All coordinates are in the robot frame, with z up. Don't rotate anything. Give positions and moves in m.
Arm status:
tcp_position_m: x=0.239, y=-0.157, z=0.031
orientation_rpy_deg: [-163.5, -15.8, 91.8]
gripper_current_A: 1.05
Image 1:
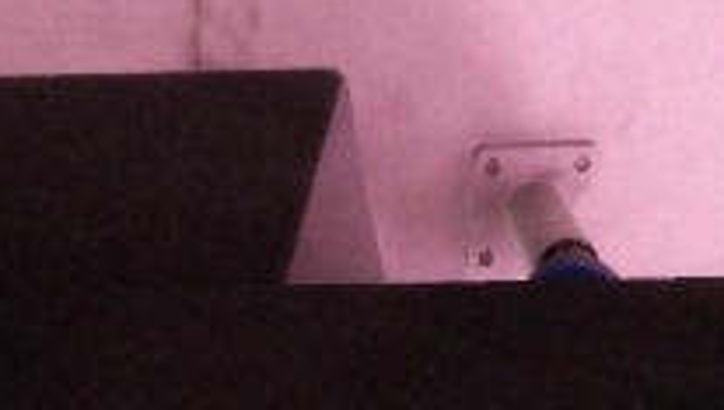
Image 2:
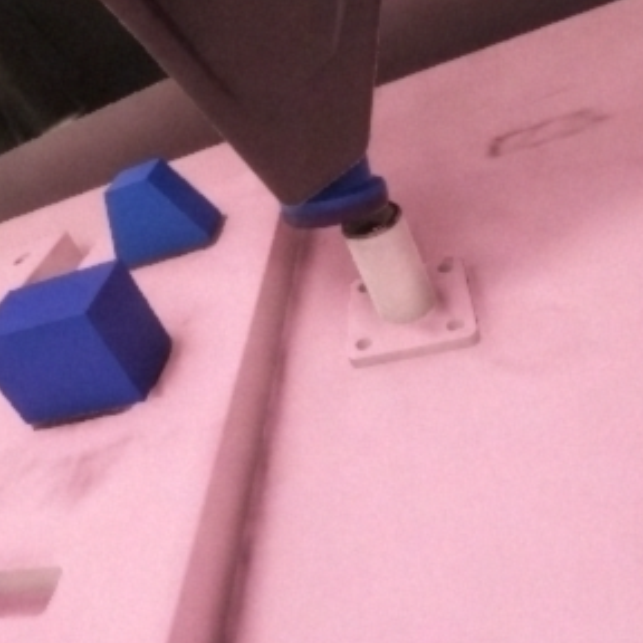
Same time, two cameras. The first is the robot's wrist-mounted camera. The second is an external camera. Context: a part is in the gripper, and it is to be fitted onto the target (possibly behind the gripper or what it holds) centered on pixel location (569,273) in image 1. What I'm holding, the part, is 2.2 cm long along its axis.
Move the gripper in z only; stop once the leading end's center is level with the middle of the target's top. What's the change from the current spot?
x=0.000, y=0.000, z=-0.002
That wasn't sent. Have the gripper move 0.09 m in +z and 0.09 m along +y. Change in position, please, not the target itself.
x=0.000, y=0.090, z=0.090
